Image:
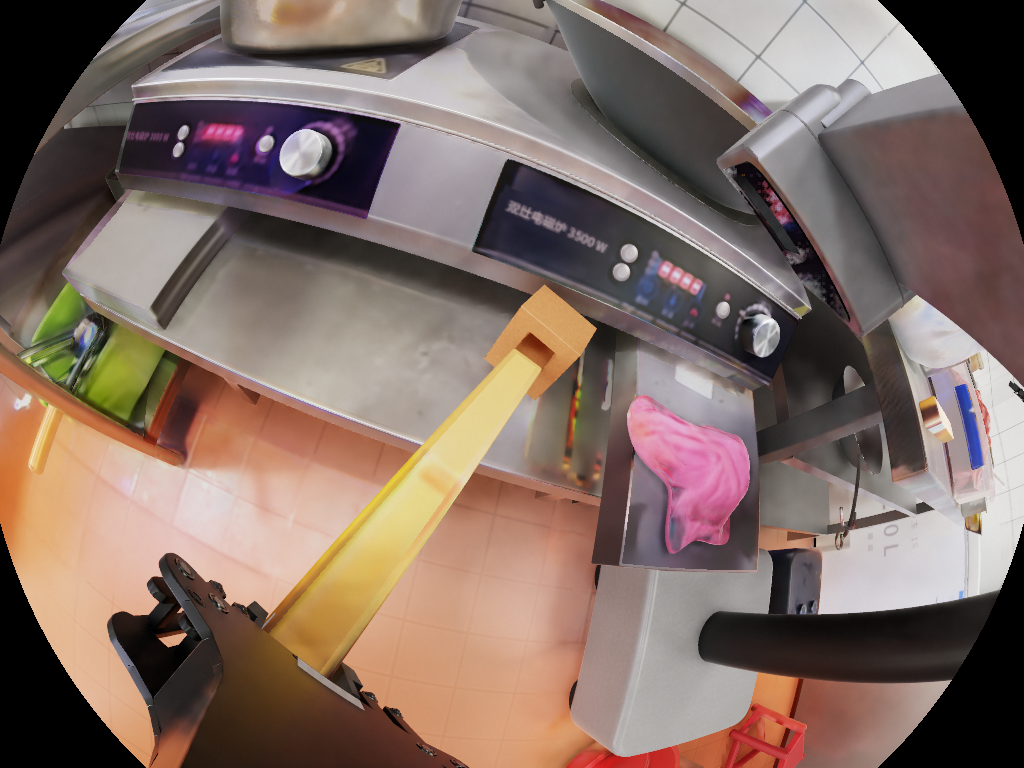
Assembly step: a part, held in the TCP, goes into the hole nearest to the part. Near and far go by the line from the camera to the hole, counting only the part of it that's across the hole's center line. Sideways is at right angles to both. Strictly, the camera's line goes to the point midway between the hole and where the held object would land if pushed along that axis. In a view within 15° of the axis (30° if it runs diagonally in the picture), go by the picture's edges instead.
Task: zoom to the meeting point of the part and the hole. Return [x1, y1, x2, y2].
[440, 300, 600, 460]
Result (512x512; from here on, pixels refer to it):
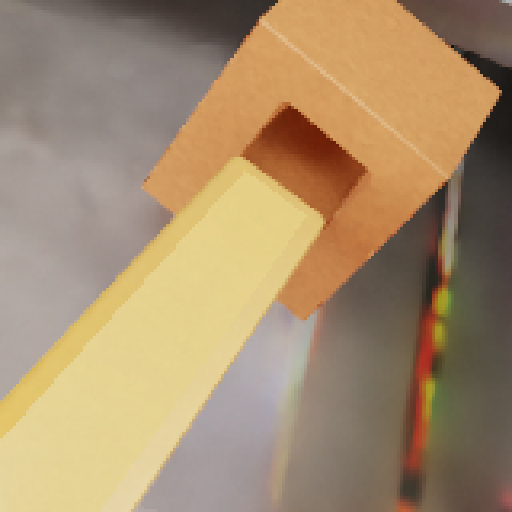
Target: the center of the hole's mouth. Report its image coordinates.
(303, 168)
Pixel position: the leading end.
(260, 217)
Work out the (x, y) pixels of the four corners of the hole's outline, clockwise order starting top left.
(284, 98), (375, 175), (321, 233), (234, 161)
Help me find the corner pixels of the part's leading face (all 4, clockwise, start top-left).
(237, 149), (329, 215), (281, 281), (194, 218)
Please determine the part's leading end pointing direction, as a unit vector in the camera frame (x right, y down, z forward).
[0.40, -0.52, 0.75]
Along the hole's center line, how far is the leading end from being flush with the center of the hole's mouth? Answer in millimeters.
21 mm
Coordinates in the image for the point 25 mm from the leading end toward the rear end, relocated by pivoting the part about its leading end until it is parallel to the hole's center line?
(208, 281)
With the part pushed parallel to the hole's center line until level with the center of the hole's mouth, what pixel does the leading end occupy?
(298, 170)
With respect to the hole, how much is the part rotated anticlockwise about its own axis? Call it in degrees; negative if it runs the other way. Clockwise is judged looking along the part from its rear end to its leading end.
5.0
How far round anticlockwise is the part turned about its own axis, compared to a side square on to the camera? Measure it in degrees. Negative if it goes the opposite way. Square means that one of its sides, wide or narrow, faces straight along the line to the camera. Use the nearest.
3.3
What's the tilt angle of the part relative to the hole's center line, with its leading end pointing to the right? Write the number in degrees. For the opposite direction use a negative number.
-0.4
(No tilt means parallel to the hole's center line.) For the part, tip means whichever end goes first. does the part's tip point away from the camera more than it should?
yes
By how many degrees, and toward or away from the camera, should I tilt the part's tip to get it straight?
4.5 degrees, toward the camera.
